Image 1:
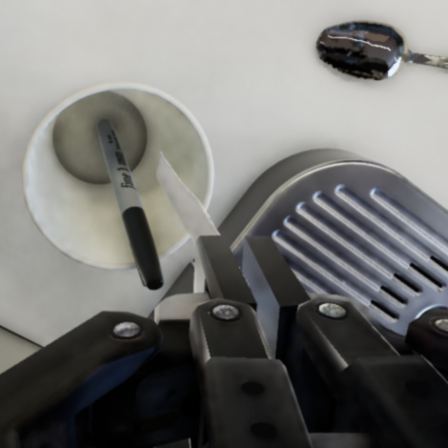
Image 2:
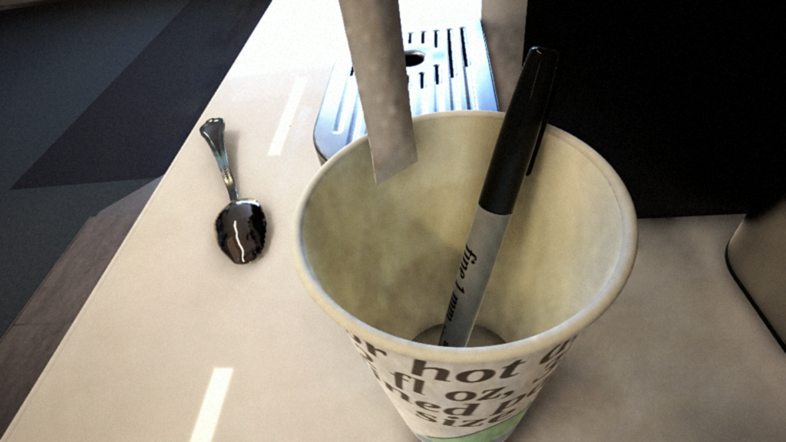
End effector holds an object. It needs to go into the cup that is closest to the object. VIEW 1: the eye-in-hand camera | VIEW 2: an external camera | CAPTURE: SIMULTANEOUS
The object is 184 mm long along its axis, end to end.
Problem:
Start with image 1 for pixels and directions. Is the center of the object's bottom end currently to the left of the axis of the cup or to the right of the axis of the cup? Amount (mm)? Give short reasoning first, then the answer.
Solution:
Leading end at [161, 167], cup at [119, 180]
Gap along the axis ≈ 0.9 mm
Pushed straight in, it lands at [160, 167]
Its miss has a component of 41.2 px right
Scale that way ≈ 2.15 px/mm
Offset = 41.2 / 2.15 = 19.2 mm
Answer: right, 19.2 mm
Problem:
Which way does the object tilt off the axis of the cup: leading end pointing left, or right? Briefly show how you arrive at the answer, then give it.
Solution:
Leading end at [161, 167]
50 mm back along its center line: [174, 190]
If it were straight, that would be at [182, 194]
The difference has a component of 8.7 px left
At about 2.54 px/mm, that's 8.7 / 2.54 = 3.4 mm
Its tail end leans asin(3.4 / 50) = 4° that way, so its leading end points right
Answer: right
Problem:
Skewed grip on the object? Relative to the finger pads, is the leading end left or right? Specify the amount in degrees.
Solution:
left, 1°
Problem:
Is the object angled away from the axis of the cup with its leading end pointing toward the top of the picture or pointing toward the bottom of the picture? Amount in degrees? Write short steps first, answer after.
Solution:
Leading end at [161, 167]
50 mm back along its center line: [174, 190]
If it were straight, that would be at [182, 194]
The difference has a component of 4.2 px toward the top of the picture
At about 2.5 px/mm, that's 4.2 / 2.5 = 1.7 mm
Its tail end leans asin(1.7 / 50) = 2° that way, so its leading end points toward the bottom of the picture
Answer: down, 2°
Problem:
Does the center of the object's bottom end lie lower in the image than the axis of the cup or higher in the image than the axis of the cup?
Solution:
higher
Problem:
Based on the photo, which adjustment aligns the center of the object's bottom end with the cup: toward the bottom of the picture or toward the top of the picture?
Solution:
down
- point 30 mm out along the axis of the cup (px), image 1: [127, 196]
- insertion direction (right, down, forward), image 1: [-0.08, -0.29, 0.95]
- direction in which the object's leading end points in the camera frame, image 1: [-0.01, -0.26, 0.97]
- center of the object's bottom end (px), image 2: [397, 172]
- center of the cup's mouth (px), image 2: [455, 201]
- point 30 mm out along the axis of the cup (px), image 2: [451, 101]
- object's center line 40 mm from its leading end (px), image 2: [376, 41]
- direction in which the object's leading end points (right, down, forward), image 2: [0.12, 0.63, 0.76]
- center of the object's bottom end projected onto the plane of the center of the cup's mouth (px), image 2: [397, 175]
